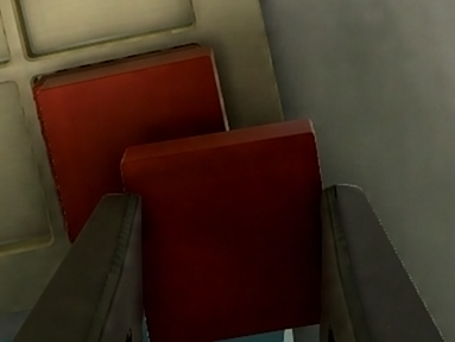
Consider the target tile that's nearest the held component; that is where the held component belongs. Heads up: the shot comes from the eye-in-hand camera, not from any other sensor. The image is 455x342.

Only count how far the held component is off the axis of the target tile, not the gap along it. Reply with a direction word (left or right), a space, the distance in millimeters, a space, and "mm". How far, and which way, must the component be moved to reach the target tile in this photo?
left 13.6 mm
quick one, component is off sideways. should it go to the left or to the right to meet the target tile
to the left
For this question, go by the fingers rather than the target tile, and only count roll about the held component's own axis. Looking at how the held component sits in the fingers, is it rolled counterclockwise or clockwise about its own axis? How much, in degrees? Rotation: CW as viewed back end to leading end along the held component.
9.1° counterclockwise
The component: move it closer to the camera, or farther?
Closer
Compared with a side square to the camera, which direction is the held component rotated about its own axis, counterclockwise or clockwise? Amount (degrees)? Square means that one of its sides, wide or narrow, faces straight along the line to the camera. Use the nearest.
9.6° counterclockwise
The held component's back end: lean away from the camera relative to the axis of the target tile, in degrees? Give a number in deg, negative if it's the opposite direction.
-1.2
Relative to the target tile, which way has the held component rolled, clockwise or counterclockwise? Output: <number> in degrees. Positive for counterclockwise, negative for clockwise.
-2.7
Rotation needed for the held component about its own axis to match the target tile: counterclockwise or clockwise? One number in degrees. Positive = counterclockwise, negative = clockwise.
+2.7
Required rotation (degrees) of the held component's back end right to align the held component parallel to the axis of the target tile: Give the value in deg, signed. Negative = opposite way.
+0.6
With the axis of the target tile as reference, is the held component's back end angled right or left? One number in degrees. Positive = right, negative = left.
-0.6
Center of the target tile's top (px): [141, 157]
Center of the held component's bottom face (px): [232, 221]
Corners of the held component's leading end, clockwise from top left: [125, 146], [310, 116], [337, 296], [155, 326]
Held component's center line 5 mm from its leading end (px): [232, 241]
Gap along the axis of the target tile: 6.5 mm
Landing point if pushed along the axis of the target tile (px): [232, 198]
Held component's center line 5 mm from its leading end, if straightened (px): [232, 242]
